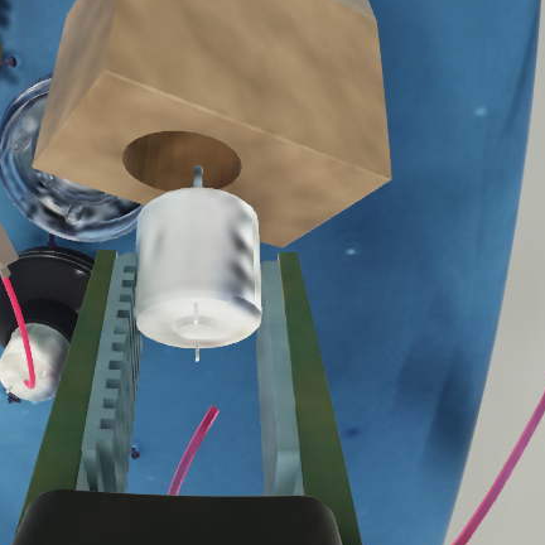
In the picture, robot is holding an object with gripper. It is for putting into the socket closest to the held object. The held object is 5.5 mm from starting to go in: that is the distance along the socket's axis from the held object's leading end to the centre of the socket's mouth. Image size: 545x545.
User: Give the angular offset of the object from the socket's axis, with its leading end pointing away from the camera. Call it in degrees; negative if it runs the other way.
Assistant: 6
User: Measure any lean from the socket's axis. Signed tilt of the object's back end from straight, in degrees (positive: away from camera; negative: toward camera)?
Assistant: -6°
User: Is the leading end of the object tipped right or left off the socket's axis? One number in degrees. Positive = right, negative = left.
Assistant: -3
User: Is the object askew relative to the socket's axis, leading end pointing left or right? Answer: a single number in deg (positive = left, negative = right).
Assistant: 3
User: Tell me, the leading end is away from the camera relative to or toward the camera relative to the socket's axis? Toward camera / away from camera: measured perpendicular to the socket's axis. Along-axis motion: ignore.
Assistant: toward
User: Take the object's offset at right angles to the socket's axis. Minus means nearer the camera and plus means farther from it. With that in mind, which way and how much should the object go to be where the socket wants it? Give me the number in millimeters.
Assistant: +8 mm
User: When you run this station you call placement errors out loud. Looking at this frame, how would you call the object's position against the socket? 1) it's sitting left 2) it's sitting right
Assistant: 2
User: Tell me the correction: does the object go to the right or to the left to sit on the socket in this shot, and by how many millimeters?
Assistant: To the left, 4 millimeters
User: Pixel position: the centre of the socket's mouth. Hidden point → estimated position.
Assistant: (181, 164)
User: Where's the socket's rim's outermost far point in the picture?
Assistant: (179, 193)
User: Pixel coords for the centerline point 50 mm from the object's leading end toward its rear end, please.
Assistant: (195, 396)
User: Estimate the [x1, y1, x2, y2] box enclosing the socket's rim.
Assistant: [122, 130, 241, 193]
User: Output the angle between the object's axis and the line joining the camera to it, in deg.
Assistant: 53 deg
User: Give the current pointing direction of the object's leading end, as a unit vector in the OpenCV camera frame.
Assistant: [0.02, -0.74, 0.67]
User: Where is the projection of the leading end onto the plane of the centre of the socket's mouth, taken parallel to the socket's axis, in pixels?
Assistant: (199, 146)
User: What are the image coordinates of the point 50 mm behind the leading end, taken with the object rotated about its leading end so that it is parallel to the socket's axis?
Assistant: (178, 403)
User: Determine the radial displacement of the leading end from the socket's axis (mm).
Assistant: 9 mm
